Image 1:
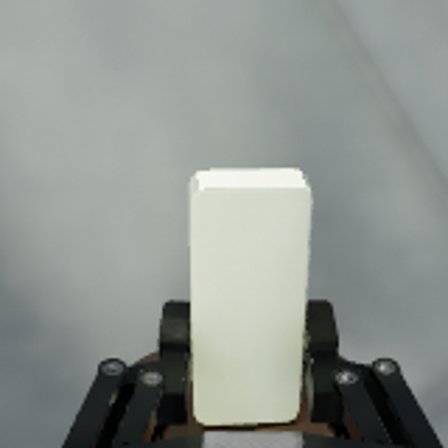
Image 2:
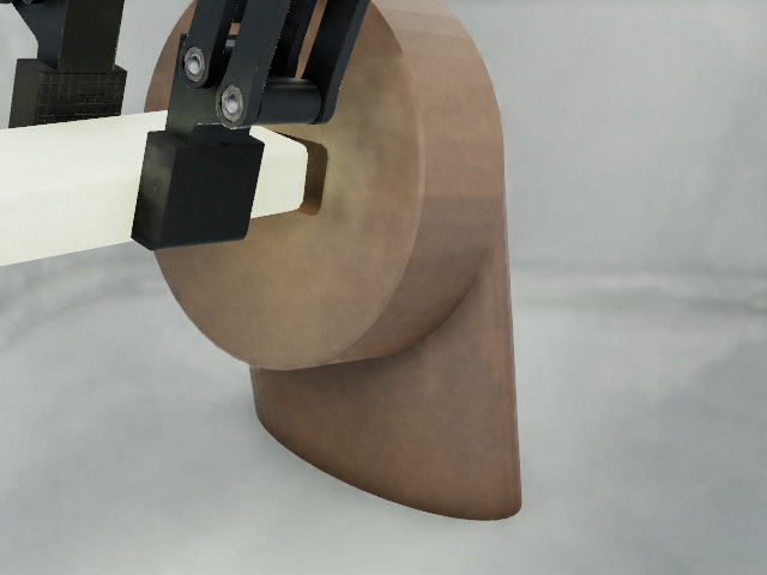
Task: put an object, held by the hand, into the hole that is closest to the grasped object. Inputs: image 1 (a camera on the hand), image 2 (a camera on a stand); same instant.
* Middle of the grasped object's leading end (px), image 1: (245, 413)
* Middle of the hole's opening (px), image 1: (251, 413)
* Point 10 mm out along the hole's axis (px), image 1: (251, 393)
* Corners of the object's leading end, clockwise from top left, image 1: (196, 401), (290, 398), (296, 423), (197, 427)
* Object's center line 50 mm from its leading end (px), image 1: (248, 275)
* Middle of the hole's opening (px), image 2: (265, 165)
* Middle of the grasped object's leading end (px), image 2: (260, 154)
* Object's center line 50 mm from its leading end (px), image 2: (19, 191)
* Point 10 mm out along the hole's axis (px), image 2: (225, 165)
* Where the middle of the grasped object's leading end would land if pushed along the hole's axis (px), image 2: (275, 154)
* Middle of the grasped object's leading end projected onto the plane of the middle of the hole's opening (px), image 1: (245, 420)
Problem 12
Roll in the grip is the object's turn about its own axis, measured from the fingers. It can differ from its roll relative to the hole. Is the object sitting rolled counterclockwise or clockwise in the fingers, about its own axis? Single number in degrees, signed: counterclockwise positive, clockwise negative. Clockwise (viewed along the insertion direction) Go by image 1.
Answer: 3.4
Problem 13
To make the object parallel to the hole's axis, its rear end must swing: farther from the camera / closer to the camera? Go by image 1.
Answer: Closer
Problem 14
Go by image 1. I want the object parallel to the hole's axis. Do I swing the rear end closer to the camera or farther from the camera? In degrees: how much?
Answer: Closer, 8.2 degrees
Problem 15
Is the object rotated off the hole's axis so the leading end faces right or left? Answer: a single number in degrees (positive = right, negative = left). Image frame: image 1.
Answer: -0.9
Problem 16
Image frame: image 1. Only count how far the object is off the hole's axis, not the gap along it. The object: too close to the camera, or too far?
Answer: Too close
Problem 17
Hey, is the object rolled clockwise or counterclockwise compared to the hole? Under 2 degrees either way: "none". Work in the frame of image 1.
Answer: Clockwise
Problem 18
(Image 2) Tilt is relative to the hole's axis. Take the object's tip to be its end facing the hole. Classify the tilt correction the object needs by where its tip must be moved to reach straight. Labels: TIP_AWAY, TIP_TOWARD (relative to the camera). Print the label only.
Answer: TIP_AWAY
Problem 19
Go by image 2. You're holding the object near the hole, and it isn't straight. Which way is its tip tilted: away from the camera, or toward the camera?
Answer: toward
